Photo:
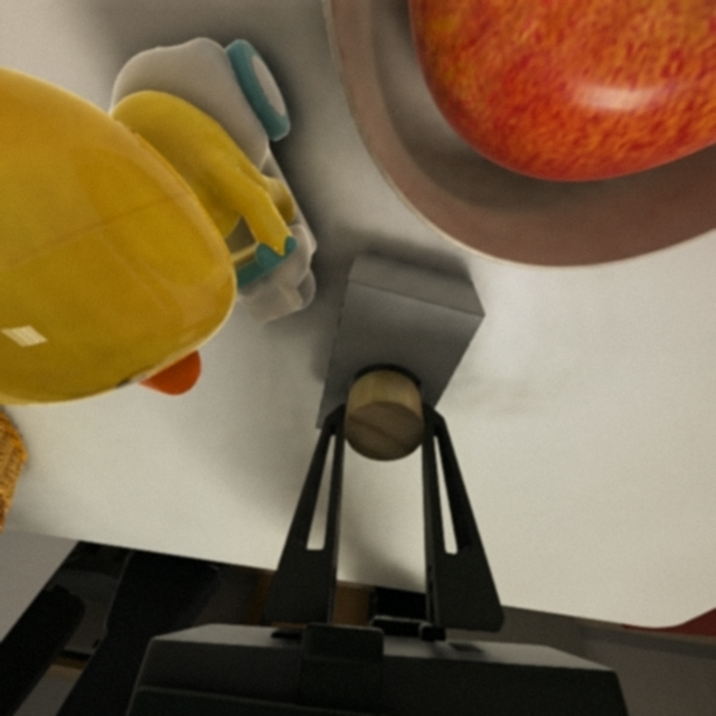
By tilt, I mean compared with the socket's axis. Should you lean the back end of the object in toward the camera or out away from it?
away

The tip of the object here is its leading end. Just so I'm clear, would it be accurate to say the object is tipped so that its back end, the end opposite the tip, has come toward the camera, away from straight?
Yes

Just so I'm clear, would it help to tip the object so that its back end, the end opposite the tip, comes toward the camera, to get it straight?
No

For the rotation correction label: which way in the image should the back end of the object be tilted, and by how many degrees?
Left, 3°

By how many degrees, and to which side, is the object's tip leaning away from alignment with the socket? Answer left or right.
3 degrees, left

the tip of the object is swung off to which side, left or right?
left
